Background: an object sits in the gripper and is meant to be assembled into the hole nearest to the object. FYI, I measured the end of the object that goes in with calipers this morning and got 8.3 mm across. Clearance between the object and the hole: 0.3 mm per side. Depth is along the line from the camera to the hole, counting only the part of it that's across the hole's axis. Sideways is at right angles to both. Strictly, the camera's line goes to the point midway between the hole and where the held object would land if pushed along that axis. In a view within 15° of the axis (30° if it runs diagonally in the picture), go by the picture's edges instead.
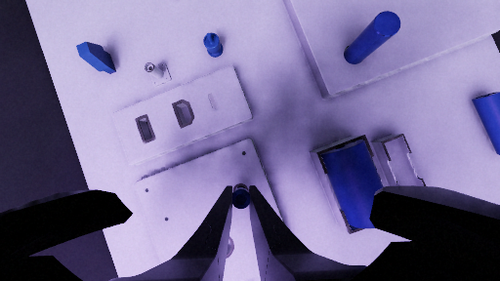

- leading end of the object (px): (240, 192)
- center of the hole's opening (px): (240, 190)
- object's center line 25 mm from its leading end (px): (240, 198)
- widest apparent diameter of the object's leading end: 10 px
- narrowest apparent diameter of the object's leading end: 10 px
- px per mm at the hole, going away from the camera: 1.2
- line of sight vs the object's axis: 9.1°
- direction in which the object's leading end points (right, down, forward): [-0.05, 0.13, 0.99]
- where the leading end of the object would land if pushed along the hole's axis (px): (241, 190)

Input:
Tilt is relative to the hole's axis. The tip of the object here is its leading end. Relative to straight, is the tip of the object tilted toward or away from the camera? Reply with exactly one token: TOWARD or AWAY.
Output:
AWAY

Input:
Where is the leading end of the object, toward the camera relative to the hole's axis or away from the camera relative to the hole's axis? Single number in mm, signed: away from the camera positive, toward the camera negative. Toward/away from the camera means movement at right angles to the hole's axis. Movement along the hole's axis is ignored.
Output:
-1

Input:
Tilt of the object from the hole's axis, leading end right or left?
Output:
left
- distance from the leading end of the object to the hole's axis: 1 mm
